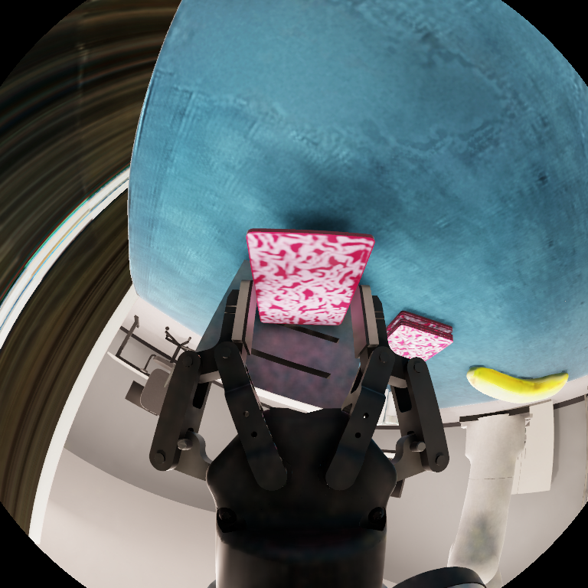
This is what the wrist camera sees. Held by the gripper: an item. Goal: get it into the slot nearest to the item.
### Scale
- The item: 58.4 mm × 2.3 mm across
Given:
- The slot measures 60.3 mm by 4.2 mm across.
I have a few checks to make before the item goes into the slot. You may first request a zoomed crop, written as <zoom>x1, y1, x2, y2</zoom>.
<zoom>190, 210, 370, 390</zoom>
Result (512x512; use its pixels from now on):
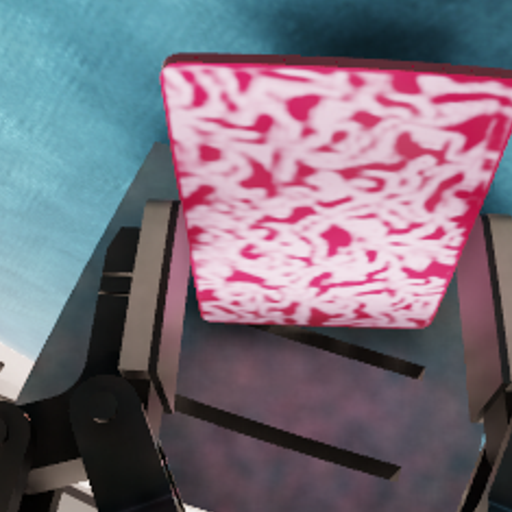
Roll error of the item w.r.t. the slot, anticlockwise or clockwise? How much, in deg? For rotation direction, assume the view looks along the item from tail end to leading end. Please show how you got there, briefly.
Across its leading end, its midline runs from [204, 317] to [426, 324]
Matched to the slot, that would run from [211, 291] to [423, 351]
So it's rolled about 16° anticlockwise
=> 16° anticlockwise
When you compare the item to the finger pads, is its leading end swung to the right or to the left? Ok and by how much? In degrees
0°
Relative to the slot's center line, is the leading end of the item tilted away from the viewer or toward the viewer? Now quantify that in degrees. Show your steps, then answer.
Leading end at [316, 322]
50 mm back along its center line: [330, 208]
If it were straight, that would be at [350, 205]
The difference has a component of 7.4 px toward the viewer
At about 4.03 px/mm, that's 7.4 / 4.03 = 1.8 mm
Its tail end leans asin(1.8 / 50) = 2° that way, so its leading end points away from the viewer
=> 2° away
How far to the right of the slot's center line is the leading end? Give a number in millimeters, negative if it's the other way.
-0.7
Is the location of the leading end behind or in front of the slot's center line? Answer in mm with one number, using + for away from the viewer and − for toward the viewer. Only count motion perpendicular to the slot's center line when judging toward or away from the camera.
2.7
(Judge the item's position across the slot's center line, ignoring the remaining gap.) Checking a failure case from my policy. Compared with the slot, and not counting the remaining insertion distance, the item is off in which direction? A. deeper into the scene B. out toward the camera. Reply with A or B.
A
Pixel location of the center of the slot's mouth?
[314, 339]
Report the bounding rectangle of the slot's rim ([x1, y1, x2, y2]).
[201, 297, 425, 380]
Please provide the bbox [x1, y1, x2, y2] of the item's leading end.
[204, 313, 426, 328]
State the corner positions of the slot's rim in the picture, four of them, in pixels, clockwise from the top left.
[207, 297], [425, 366], [422, 380], [201, 310]
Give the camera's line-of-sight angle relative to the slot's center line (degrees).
27
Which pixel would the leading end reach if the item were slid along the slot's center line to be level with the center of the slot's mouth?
[313, 330]
